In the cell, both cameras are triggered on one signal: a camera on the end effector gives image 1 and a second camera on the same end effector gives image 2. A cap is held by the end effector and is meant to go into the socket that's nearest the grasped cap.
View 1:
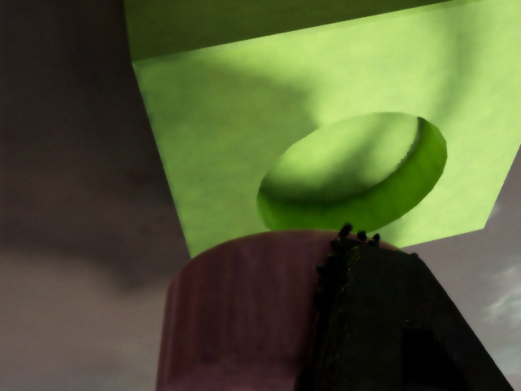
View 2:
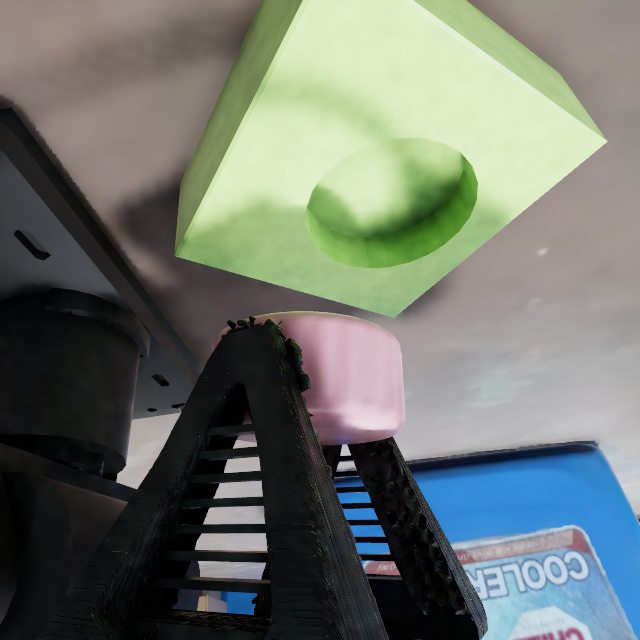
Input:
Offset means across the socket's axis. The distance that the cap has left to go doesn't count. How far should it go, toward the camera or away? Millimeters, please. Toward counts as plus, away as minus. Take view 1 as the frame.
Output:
-25 mm

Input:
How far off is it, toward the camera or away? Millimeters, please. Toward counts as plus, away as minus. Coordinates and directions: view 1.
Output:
+25 mm

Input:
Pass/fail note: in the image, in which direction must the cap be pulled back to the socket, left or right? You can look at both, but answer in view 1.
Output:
Right

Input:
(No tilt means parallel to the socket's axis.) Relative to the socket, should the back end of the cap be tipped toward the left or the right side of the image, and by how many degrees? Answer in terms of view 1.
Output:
Toward the right side, 12 degrees

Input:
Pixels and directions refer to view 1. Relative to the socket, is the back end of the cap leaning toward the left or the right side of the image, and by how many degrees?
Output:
Toward the left side, 12 degrees

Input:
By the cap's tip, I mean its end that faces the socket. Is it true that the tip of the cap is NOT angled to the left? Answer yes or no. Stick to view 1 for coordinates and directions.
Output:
yes
